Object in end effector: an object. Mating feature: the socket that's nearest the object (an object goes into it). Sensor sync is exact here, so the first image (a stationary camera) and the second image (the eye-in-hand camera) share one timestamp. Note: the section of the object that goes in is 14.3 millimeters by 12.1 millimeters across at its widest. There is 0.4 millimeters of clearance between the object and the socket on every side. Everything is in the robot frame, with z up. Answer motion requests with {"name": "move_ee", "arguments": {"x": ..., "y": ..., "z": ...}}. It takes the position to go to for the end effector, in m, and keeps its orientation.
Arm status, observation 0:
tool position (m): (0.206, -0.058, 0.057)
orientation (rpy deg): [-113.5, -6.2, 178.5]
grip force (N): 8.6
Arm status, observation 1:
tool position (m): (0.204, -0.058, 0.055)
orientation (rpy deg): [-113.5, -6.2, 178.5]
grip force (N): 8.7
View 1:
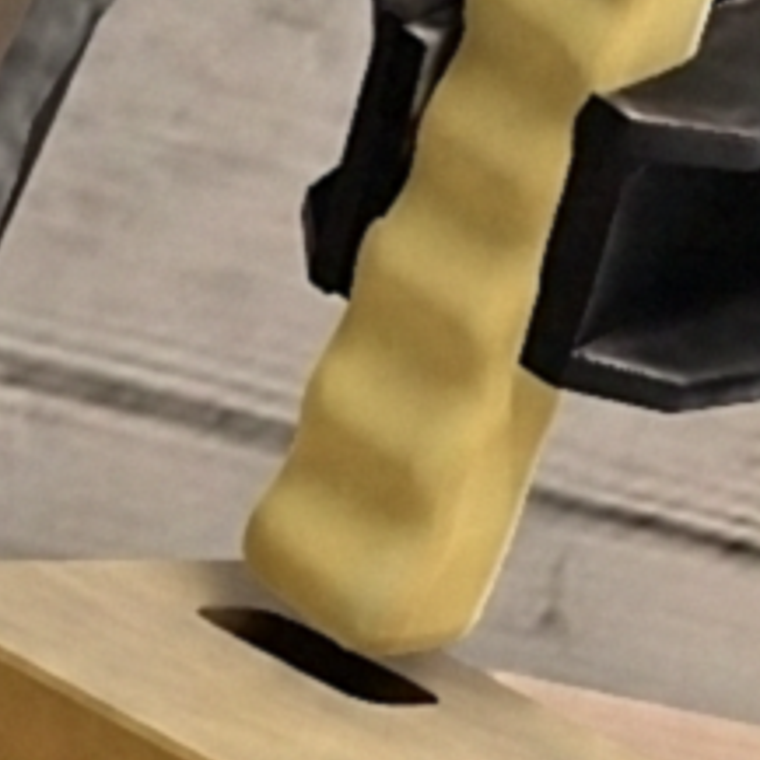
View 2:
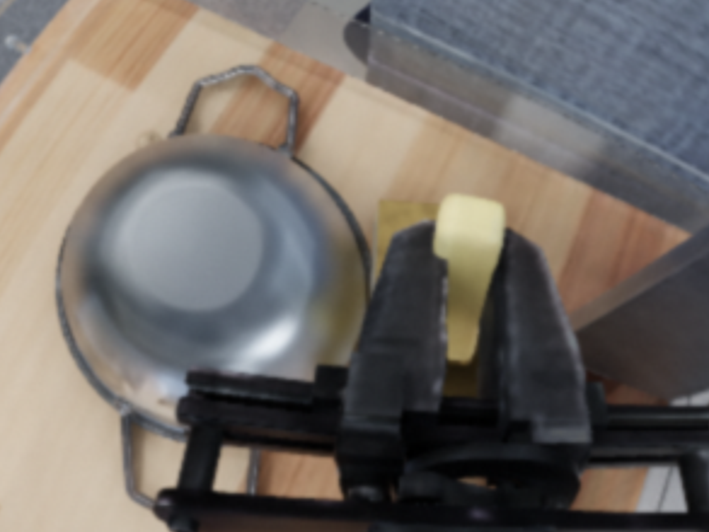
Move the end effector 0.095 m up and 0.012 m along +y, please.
{"name": "move_ee", "arguments": {"x": 0.204, "y": -0.046, "z": 0.150}}
